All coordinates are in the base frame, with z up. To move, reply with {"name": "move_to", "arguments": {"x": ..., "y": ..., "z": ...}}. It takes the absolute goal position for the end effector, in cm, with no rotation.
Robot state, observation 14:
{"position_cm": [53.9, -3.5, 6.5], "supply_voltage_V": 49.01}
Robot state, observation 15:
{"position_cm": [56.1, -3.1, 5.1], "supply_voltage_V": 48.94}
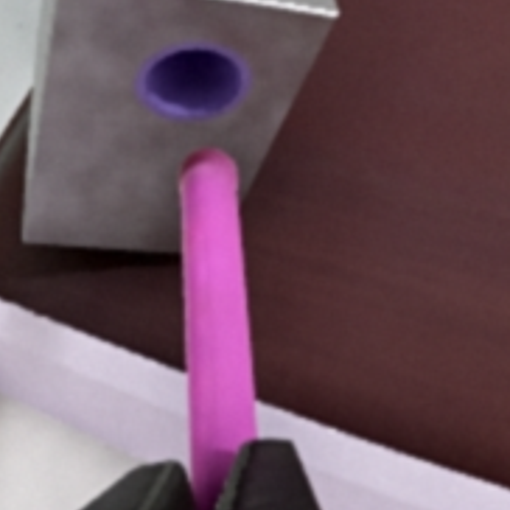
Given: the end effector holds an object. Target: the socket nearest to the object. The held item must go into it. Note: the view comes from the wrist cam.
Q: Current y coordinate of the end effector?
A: -3.1

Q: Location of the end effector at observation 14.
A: [53.9, -3.5, 6.5]

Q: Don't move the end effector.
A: {"name": "move_to", "arguments": {"x": 56.1, "y": -3.1, "z": 5.1}}
